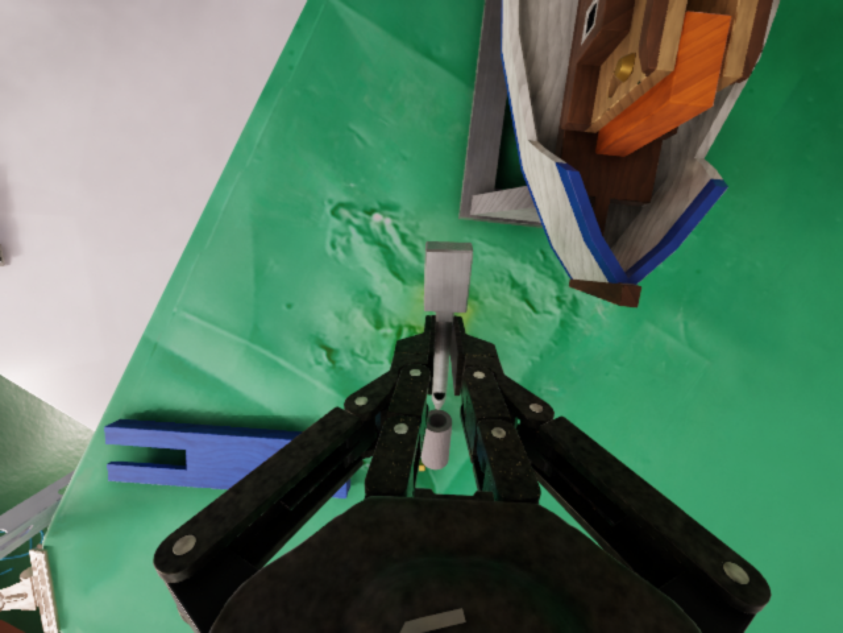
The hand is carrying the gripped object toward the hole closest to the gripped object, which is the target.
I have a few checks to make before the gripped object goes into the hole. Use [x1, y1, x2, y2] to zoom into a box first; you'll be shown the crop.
[360, 350, 500, 490]
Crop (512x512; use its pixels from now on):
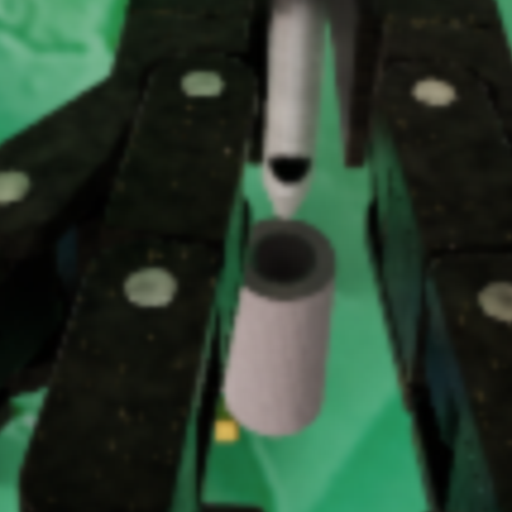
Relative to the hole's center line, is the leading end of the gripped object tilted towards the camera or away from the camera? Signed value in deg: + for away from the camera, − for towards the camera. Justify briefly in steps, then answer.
Leading end at (285, 211)
30 mm back along its center line: (295, 71)
If it were straight, that would be at (295, 62)
The difference has a component of 8.6 px towards the camera
At about 4.65 px/mm, that's 8.6 / 4.65 = 1.8 mm
Its tail end leans asin(1.8 / 30) = 3° that way, so its leading end points away from the camera
Final answer: +3
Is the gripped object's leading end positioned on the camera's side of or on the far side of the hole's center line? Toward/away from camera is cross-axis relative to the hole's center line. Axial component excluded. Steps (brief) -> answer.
Leading end at (285, 211), hole at (282, 257)
Gap along the axis ≈ 15.2 mm
Pushed straight in, it lands at (281, 277)
Its miss has a component of 19.9 px towards the camera
Scale that way ≈ 4.85 px/mm
Offset = 19.9 / 4.85 = 4.1 mm
Final answer: Camera's side
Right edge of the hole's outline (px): (311, 260)
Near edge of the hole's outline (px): (281, 280)
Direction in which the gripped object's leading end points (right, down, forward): [-0.02, 0.81, 0.59]
